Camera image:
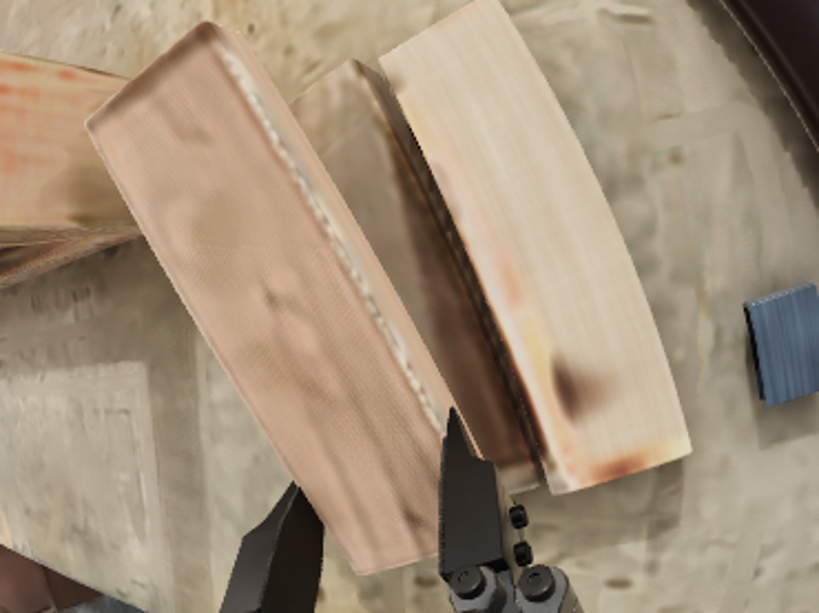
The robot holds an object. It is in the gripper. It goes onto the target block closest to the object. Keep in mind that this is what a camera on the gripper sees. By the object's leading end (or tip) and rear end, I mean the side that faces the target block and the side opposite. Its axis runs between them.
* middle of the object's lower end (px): (314,305)
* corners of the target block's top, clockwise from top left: (249,129), (353,54), (542,487), (405,523)
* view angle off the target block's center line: 24 deg
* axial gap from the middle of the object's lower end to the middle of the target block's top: 35 mm
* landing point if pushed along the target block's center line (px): (368,298)

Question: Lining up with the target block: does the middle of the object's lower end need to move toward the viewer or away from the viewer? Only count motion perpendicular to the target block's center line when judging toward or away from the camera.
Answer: toward

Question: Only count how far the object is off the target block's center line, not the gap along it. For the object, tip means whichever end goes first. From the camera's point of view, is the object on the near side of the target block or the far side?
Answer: The far side.

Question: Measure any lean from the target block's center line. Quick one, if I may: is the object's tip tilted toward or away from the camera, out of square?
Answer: Away

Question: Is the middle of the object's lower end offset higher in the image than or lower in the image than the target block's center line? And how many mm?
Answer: 2 mm lower

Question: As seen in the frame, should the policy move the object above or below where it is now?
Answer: Above

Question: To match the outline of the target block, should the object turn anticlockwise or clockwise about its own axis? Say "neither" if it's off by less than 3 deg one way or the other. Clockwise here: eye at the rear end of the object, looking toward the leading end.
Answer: neither

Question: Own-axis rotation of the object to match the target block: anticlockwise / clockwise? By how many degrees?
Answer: 1 deg clockwise
